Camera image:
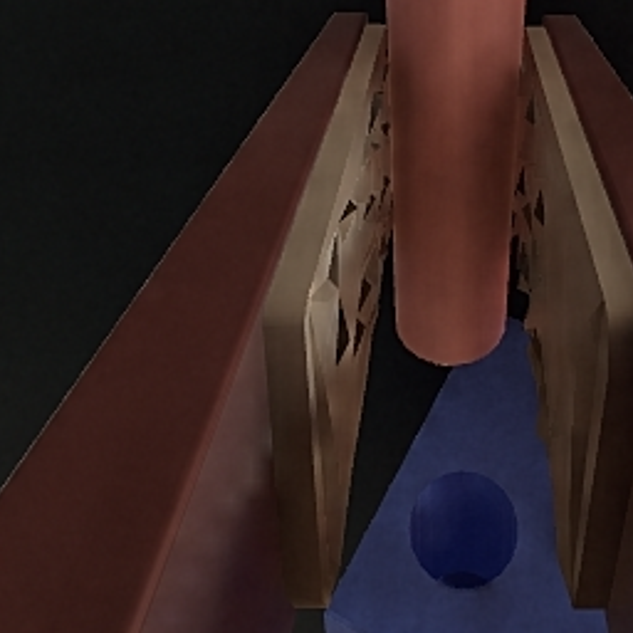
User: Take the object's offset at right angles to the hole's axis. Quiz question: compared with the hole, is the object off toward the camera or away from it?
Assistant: Away from it

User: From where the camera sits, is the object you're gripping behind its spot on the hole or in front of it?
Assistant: Behind

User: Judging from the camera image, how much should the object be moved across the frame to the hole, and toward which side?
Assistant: 1.7 mm toward the right

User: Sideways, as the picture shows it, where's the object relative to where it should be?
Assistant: Too far left
